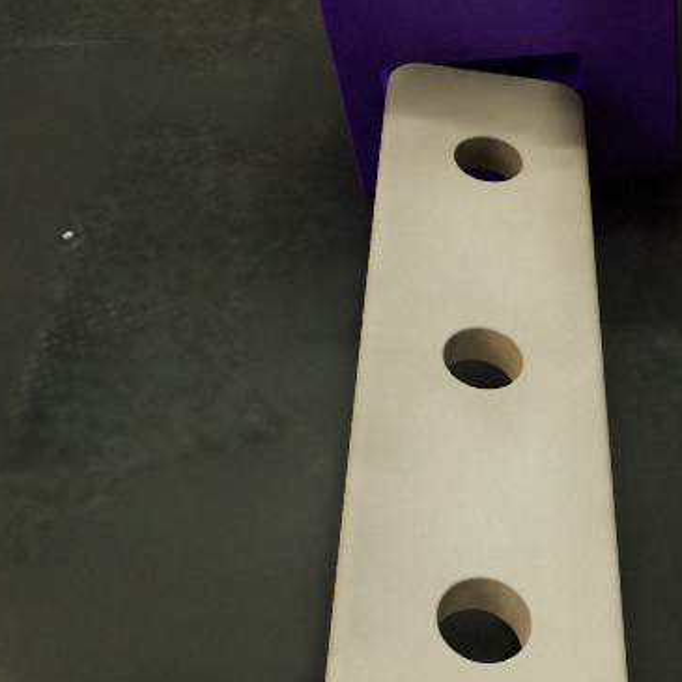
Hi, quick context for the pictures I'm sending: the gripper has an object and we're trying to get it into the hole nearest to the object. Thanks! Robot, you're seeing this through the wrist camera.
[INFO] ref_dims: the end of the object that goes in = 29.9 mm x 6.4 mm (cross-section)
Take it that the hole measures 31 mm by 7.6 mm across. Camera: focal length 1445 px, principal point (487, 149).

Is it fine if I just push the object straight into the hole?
No. Swing the object's tail end 2.9° away from the viewer, pivoting on its leading end. Turn it 14.6° anticlockwise, as seen from its tail end. Then push it straight in.
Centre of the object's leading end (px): (482, 84)
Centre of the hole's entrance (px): (482, 79)
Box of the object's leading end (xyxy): [394, 57, 571, 110]
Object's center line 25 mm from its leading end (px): (481, 191)
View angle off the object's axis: 37.0°
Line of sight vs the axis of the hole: 39.7°
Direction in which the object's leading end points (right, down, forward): [0.01, -0.64, 0.77]
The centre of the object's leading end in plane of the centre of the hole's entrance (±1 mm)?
Yes
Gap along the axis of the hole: 1.0 mm
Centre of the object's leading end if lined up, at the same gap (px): (482, 83)
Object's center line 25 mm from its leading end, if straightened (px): (482, 197)
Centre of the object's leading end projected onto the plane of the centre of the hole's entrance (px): (482, 80)
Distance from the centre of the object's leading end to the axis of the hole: 0.3 mm
